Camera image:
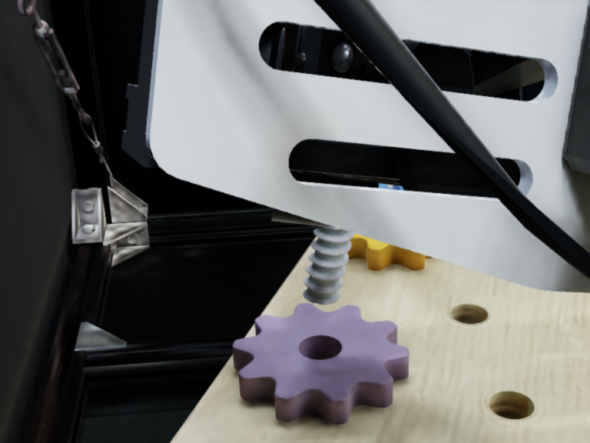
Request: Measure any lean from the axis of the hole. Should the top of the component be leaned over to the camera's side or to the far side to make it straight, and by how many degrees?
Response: To the camera's side, 2 degrees.

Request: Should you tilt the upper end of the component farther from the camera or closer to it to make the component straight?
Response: closer

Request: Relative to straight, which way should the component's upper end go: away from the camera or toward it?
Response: Its upper end should go toward the camera.

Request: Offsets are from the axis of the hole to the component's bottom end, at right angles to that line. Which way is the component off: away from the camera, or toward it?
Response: toward

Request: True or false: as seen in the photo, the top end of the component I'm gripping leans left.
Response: False
